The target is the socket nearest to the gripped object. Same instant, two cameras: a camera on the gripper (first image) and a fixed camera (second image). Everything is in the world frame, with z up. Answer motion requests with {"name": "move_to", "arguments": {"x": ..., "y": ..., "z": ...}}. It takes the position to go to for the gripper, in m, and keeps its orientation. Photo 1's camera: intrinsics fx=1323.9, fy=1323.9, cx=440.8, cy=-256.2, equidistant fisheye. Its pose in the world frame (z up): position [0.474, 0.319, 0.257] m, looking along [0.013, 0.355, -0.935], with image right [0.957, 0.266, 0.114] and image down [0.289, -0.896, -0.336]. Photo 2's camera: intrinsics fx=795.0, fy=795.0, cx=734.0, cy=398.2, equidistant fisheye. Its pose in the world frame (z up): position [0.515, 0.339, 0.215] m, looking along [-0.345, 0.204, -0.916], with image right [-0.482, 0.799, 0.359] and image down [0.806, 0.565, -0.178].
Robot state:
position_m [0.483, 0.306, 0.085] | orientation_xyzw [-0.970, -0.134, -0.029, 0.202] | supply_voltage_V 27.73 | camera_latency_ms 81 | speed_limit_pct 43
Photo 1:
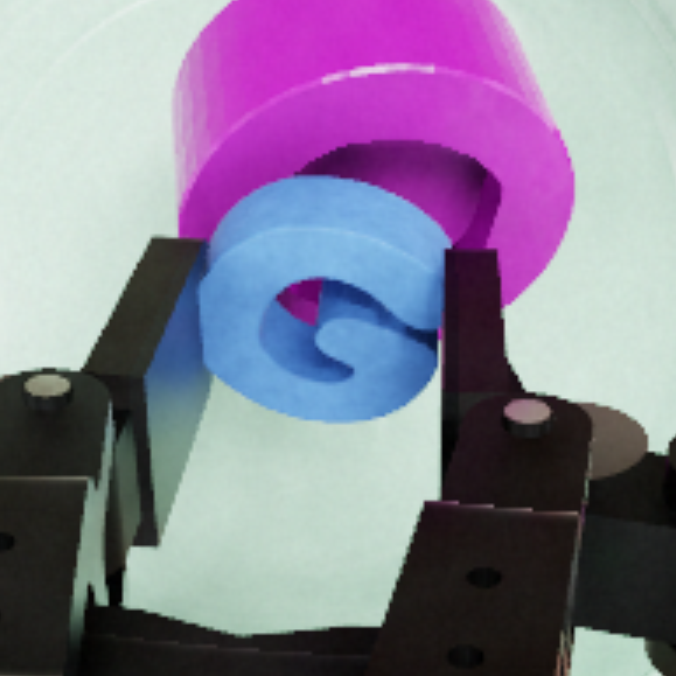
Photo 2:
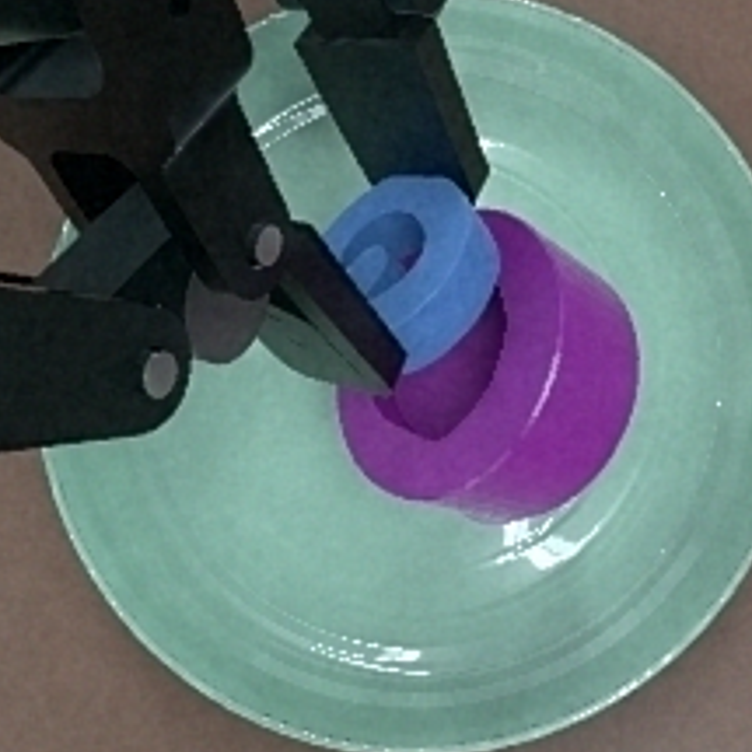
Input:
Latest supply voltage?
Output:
27.73 V
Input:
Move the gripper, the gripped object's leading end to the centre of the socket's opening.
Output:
{"name": "move_to", "arguments": {"x": 0.488, "y": 0.313, "z": 0.079}}
